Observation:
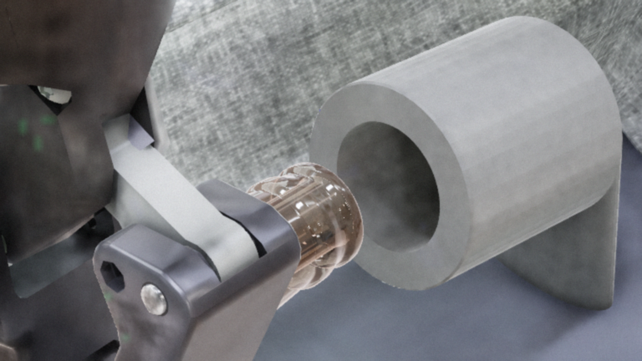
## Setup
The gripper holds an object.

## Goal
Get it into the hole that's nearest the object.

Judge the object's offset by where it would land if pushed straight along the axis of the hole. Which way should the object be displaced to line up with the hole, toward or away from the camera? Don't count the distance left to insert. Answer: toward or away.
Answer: toward

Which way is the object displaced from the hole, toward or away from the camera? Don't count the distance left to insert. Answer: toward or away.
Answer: away

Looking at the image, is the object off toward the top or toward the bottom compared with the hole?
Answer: It's off toward the top of the image.

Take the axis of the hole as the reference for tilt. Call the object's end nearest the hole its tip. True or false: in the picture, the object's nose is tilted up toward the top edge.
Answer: True

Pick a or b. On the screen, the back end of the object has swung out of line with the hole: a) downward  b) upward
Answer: a
